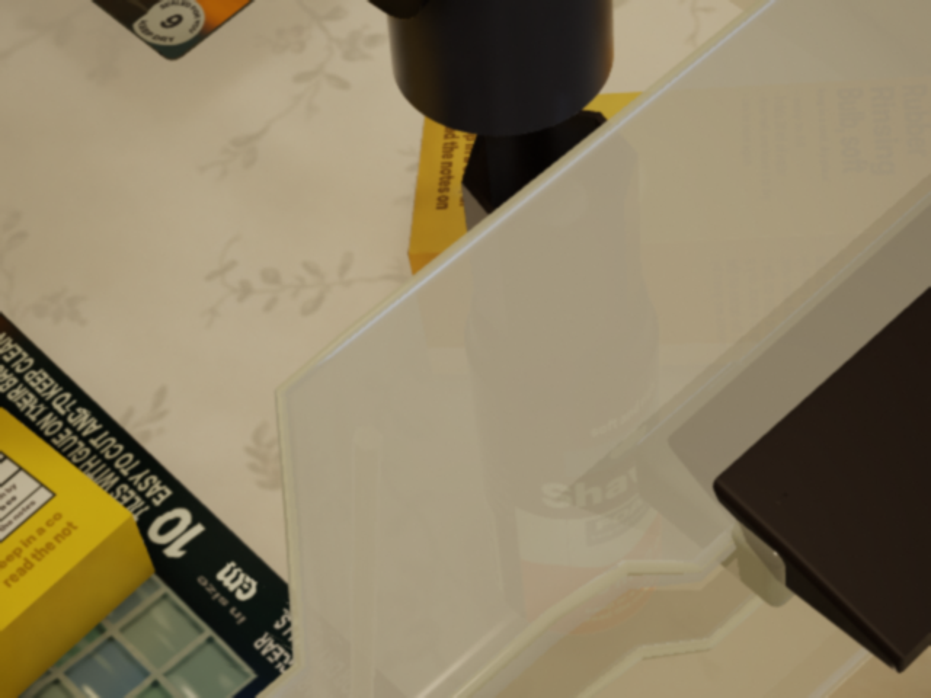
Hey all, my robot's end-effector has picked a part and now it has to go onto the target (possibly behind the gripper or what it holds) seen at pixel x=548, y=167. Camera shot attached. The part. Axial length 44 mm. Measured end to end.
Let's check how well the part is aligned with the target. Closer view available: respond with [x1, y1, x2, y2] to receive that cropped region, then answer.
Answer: [280, 0, 740, 460]
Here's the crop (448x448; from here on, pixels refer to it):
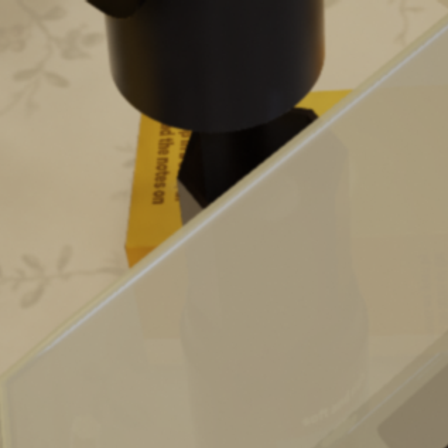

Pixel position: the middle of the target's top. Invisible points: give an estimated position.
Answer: (261, 162)

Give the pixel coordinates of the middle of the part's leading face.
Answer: (216, 54)

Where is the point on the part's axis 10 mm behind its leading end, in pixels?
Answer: (213, 8)

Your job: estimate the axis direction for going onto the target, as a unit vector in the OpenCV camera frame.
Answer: [0.07, 0.61, 0.79]

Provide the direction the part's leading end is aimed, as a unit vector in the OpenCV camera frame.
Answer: [0.06, 0.62, 0.79]

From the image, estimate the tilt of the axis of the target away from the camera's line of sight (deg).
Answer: 42 degrees

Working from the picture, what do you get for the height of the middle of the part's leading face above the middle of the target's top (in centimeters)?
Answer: 2.3 cm

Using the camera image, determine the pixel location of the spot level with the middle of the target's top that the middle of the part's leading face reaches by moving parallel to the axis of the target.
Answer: (225, 151)

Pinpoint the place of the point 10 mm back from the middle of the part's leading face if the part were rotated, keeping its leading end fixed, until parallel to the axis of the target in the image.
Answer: (212, 8)

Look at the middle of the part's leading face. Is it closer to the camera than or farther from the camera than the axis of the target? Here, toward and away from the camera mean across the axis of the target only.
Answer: farther

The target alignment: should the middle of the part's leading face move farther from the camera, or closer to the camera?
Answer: closer
